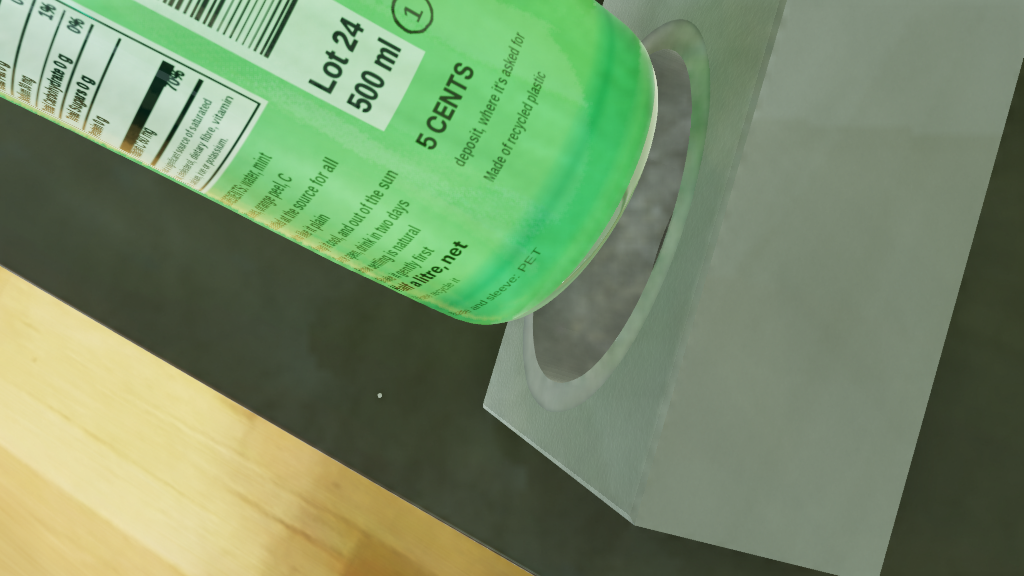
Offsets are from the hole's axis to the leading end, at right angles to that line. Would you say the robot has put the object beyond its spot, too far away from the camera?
Yes
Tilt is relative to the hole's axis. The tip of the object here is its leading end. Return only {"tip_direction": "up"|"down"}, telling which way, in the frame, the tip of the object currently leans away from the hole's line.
{"tip_direction": "down"}
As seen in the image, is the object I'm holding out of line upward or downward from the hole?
upward
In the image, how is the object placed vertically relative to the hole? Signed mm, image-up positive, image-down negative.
+3 mm
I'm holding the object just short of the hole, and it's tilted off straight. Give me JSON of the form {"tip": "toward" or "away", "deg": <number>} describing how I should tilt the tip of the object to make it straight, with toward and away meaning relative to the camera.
{"tip": "toward", "deg": 10.0}
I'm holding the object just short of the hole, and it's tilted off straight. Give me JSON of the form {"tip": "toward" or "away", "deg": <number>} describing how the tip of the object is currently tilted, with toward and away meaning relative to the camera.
{"tip": "away", "deg": 10.0}
